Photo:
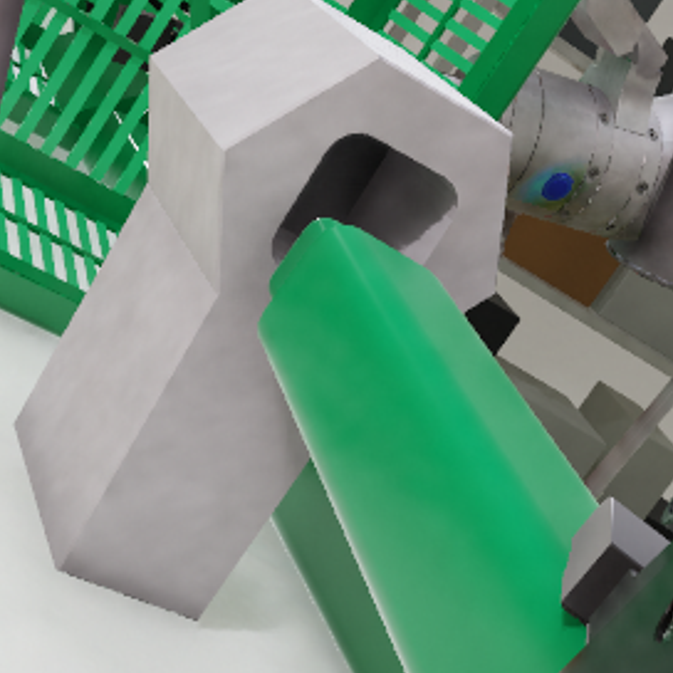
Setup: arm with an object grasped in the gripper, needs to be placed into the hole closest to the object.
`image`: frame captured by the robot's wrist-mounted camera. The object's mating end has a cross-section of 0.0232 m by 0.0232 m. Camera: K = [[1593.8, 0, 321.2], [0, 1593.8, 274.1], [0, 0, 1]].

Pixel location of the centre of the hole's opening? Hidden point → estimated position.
[366, 225]
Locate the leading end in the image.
[328, 273]
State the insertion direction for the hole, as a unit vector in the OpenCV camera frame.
[-0.30, -0.39, 0.87]
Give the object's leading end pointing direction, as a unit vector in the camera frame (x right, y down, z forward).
[-0.23, -0.41, 0.88]
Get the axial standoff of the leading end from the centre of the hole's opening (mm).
5.8 mm
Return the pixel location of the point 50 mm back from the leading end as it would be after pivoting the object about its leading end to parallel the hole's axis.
[446, 422]
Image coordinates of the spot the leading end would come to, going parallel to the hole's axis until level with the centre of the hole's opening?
[317, 259]
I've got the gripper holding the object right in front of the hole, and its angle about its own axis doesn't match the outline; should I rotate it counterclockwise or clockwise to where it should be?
Rotate it 2° counterclockwise.
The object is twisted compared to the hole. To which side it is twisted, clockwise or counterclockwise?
Clockwise
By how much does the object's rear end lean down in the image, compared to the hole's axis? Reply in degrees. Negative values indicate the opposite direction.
0
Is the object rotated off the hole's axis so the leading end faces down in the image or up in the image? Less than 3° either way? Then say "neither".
neither
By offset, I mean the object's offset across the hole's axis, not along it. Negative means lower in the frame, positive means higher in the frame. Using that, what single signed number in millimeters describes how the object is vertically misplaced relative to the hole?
-4.9 mm
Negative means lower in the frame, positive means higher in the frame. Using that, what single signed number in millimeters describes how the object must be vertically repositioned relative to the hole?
+4.9 mm
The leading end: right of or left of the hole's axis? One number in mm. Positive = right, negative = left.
-8.2
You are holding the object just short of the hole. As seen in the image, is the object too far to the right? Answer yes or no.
No
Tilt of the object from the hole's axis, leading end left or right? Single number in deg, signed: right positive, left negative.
5
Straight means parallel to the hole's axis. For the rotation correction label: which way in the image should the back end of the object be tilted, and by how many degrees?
Right, 5°
